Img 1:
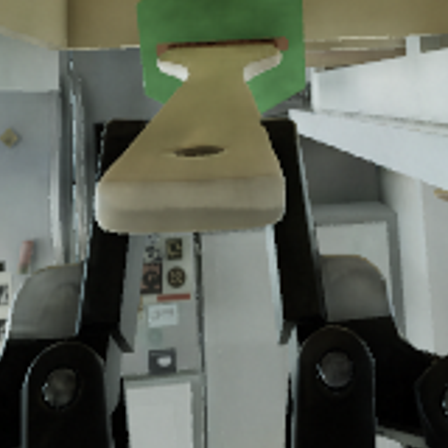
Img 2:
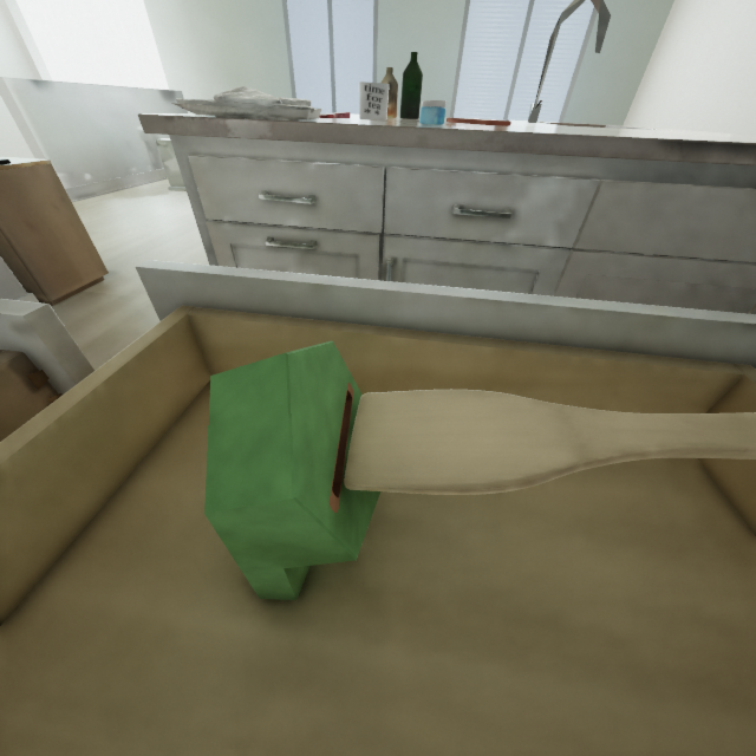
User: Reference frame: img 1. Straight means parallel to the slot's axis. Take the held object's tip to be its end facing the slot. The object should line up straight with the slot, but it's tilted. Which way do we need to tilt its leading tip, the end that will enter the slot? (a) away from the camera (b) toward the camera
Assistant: b
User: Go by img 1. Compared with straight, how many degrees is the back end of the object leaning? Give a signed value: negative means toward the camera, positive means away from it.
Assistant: -15°
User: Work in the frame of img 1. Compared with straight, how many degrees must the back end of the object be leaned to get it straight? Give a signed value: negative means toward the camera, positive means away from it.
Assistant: +15°
